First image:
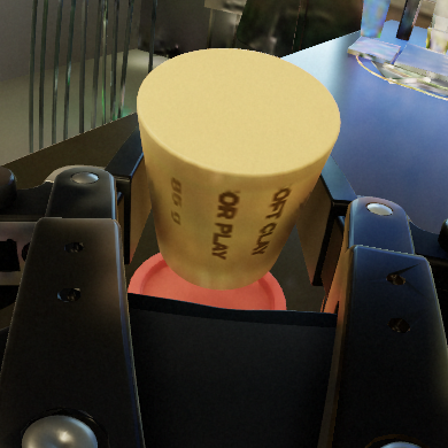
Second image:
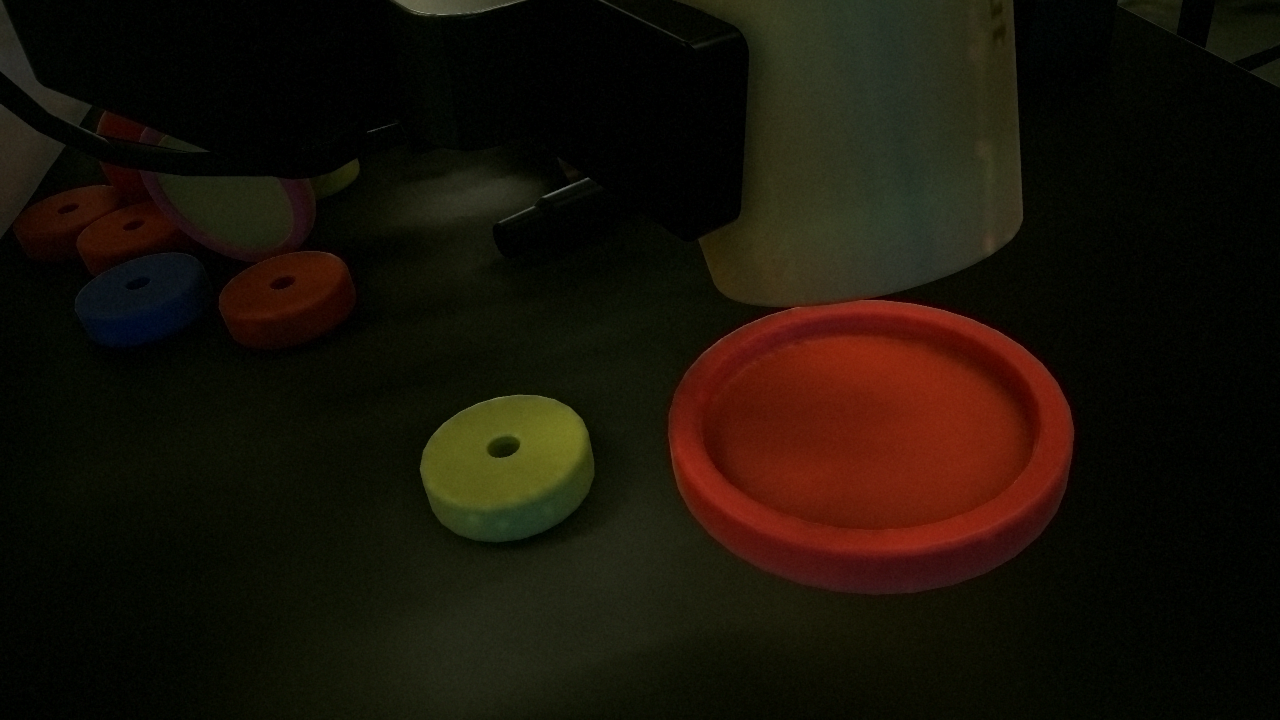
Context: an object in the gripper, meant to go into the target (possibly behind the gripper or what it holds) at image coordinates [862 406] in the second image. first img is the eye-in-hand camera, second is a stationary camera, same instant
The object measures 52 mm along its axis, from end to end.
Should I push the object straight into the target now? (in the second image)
Not yet. Tilt the object's rear end 11° right and 12° to the near side, pivoting on its lower end. Then push it straight in.
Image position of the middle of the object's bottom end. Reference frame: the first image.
(219, 237)
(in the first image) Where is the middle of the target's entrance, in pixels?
(208, 294)
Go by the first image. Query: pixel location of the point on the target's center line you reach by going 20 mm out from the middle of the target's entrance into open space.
(216, 250)
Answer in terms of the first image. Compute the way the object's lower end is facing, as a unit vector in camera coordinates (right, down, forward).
[-0.08, 0.78, 0.63]
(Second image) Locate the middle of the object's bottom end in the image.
(862, 246)
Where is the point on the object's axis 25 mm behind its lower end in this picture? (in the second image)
(820, 42)
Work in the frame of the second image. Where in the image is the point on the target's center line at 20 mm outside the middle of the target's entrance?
(864, 284)
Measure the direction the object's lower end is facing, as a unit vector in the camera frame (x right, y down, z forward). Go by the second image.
[0.27, 0.89, 0.36]
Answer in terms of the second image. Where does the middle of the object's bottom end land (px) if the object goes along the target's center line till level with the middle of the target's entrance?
(860, 405)
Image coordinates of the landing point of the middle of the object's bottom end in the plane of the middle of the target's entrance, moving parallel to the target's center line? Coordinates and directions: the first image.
(208, 295)
